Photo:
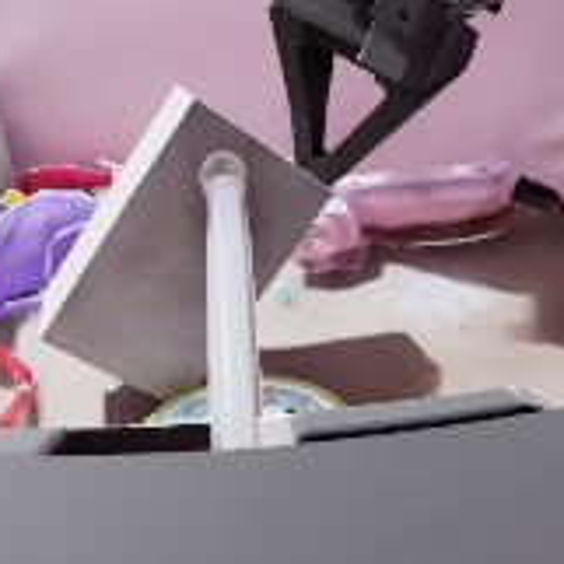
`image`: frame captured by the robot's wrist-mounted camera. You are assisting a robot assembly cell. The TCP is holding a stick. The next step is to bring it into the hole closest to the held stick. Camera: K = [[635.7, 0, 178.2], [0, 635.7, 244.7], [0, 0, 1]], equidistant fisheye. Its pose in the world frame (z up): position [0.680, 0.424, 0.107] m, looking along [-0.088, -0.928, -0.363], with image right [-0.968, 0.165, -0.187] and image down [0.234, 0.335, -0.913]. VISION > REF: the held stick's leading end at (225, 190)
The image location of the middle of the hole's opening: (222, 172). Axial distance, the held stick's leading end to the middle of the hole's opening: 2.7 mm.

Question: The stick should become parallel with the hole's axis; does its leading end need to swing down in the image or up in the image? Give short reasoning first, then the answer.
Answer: Leading end at (225, 190)
50 mm back along its center line: (233, 352)
If it were straight, that would be at (285, 261)
The difference has a component of 100.2 px down in the image
At about 4.72 px/mm, that's 100.2 / 4.72 = 21.2 mm
Its rear end leans asin(21.2 / 50) = 25° that way, so its leading end points up in the image
Answer: down

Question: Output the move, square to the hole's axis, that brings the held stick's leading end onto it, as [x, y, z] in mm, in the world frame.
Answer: [-0.5, 0.0, 3.8]

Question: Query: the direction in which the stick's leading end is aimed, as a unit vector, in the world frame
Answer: [-0.25, -0.89, 0.39]

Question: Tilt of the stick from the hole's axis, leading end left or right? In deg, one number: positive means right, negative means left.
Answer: 9

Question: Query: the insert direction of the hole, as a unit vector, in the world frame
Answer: [-0.02, -1.00, 0.00]

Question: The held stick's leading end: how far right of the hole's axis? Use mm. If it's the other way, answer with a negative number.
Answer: 0.3

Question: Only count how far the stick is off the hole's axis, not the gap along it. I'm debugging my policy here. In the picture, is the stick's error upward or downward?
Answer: Downward

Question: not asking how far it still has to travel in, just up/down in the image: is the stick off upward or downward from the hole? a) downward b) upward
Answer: a

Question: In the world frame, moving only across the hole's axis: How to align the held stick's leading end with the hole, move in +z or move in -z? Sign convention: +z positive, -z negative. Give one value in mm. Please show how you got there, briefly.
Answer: Move right ≈ -0.3 mm, along [-0.98, 0.02, -0.19]
Move down in the image ≈ -3.9 mm, along [0.19, 0.00, -0.98]
z: -0.3 × -0.19 + -3.9 × -0.98 = 3.9 mm
Answer: 3.9

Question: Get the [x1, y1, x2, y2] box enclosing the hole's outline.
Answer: [200, 150, 244, 194]

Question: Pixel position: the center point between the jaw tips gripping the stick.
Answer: (238, 454)

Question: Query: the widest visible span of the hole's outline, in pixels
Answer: 46 px

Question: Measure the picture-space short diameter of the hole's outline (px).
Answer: 43 px

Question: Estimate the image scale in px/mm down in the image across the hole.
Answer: 3.8

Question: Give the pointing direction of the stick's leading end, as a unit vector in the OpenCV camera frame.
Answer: [0.02, -0.71, 0.70]

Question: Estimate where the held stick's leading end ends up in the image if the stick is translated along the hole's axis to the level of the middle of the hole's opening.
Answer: (223, 187)
